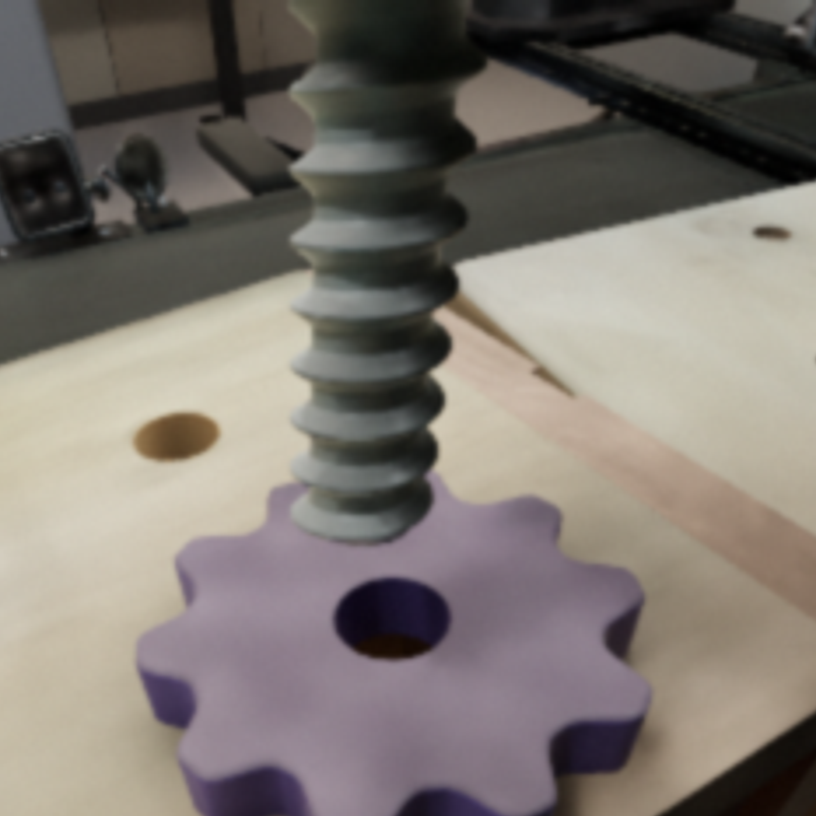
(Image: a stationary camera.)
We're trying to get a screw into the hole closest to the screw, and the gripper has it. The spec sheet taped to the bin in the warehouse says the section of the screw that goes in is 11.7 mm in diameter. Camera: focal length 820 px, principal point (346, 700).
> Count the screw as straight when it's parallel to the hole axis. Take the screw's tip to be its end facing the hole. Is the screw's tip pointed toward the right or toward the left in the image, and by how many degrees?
Toward the left, 5°

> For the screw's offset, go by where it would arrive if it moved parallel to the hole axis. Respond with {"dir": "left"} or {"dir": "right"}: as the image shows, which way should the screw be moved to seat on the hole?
{"dir": "right"}

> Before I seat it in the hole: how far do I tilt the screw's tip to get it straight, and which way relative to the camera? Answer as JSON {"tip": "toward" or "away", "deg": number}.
{"tip": "away", "deg": 9}

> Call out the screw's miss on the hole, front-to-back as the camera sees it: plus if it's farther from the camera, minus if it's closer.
-5.9 mm

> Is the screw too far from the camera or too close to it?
Too close to the camera, by 5.9 mm.

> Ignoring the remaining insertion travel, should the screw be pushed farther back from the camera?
Yes.
